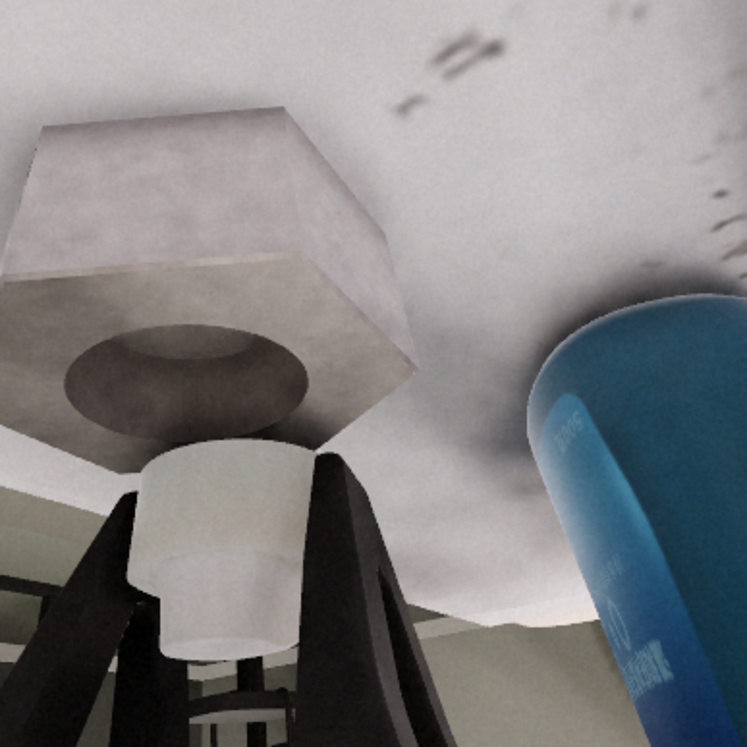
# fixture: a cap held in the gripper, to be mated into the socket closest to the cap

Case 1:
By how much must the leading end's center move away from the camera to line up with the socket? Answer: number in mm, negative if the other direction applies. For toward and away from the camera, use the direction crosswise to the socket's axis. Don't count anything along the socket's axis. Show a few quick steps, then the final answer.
Leading end at (240, 481), socket at (188, 391)
Gap along the axis ≈ 4.7 mm
Pushed straight in, it lands at (239, 452)
Its miss has a component of 62.1 px away from the camera
Scale that way ≈ 2.9 px/mm
Offset = 62.1 / 2.9 = 21.4 mm
=> -21.4
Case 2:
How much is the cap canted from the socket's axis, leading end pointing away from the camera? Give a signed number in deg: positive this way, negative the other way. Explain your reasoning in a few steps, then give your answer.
Leading end at (240, 481)
20 mm back along its center line: (240, 628)
If it were straight, that would be at (245, 628)
The difference has a component of 0.1 px towards the camera
At about 1.48 px/mm, that's 0.1 / 1.48 = 0.1 mm
Its rear end leans asin(0.1 / 20) = 0° that way
=> 0
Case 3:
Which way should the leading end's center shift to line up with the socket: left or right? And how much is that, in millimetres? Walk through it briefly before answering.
Leading end at (240, 481), socket at (188, 391)
Gap along the axis ≈ 4.7 mm
Pushed straight in, it lands at (239, 452)
Its miss has a component of 49.8 px right
Scale that way ≈ 6.61 px/mm
Offset = 49.8 / 6.61 = 7.5 mm
=> 7.5 mm left
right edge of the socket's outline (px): (308, 387)
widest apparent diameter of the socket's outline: 244 px
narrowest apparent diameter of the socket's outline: 117 px
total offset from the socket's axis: 22.7 mm
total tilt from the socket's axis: 2°
